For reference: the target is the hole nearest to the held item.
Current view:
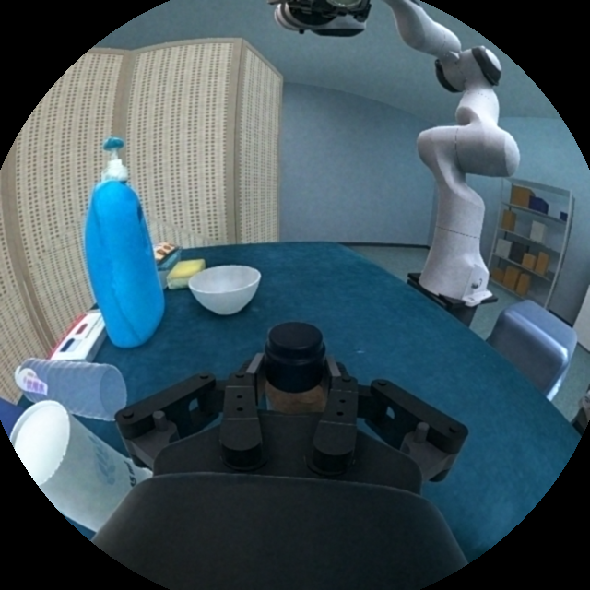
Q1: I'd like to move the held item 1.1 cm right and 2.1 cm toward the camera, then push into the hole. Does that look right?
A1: No. That move goes the wrong way. Swing the held item's upper end 7 degrees toward the camera, pivoting on its lower end. Shift the held item 1.1 cm right and 2.1 cm away from the camera. Then guide it straight in.
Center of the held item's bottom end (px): [294, 375]
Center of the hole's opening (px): [307, 384]
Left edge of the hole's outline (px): [284, 382]
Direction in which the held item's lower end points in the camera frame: [-0.03, 0.94, 0.33]
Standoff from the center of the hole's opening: 3.3 cm
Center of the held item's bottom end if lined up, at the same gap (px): [310, 356]
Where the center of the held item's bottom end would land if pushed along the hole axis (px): [293, 402]
